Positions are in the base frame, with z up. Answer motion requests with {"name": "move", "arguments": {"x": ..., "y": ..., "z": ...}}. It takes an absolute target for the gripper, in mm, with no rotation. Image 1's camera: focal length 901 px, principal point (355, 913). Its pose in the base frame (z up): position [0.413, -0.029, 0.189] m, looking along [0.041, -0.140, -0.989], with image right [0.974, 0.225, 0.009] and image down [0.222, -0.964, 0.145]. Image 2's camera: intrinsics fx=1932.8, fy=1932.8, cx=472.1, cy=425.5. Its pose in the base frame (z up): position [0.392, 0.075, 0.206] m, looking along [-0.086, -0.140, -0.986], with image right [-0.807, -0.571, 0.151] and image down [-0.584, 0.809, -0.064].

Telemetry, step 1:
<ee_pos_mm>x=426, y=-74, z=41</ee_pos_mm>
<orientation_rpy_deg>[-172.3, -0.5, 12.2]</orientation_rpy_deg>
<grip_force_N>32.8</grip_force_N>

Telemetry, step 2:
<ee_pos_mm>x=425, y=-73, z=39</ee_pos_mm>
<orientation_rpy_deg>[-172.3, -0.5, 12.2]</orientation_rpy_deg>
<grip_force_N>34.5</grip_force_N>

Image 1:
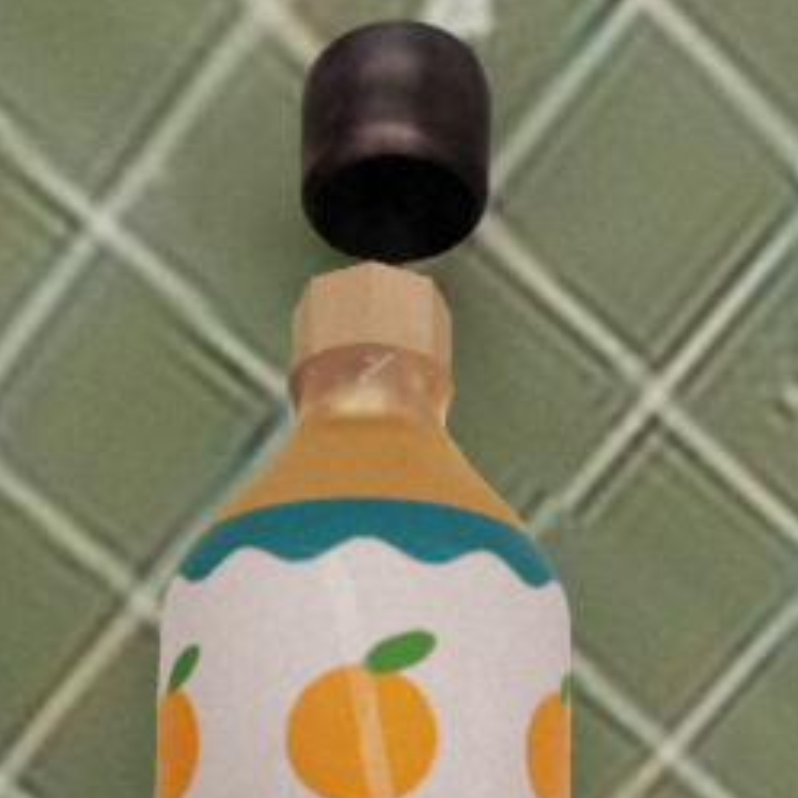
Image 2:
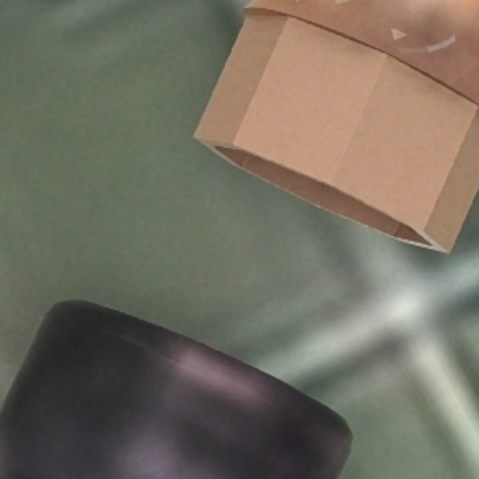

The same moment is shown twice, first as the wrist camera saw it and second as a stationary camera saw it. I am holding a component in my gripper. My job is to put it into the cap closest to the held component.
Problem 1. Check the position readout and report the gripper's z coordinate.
39
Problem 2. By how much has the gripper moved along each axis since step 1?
x=-1, y=1, z=-2
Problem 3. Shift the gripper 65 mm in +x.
{"name": "move", "arguments": {"x": 490, "y": -73, "z": 39}}
